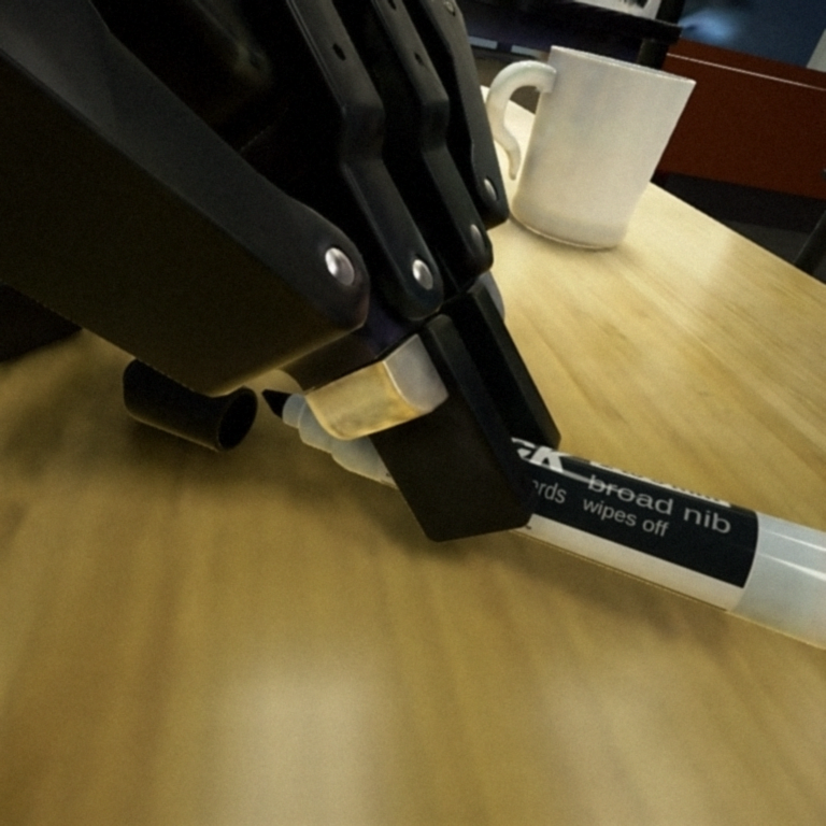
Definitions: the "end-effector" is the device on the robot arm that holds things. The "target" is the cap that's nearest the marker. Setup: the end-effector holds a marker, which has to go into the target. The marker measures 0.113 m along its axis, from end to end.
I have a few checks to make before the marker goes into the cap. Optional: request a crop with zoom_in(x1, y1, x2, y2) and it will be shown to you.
zoom_in(150, 290, 340, 480)
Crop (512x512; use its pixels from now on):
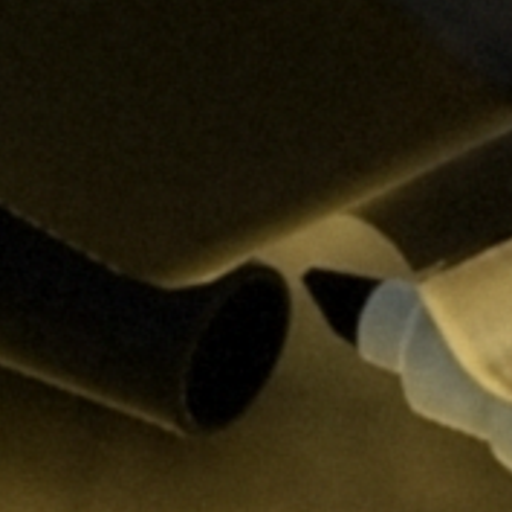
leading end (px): (308, 286)
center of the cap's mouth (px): (236, 353)
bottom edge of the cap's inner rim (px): (201, 426)
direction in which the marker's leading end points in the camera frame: [-0.91, -0.29, 0.29]
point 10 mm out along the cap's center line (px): (338, 401)
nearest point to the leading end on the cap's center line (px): (282, 375)
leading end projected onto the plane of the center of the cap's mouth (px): (261, 265)
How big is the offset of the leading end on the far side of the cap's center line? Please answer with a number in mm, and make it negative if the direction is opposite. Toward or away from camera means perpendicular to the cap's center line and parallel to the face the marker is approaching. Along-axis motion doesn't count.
-3
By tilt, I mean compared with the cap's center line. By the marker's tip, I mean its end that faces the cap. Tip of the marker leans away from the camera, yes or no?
Yes
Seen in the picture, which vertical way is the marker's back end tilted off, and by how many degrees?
Up, 5°
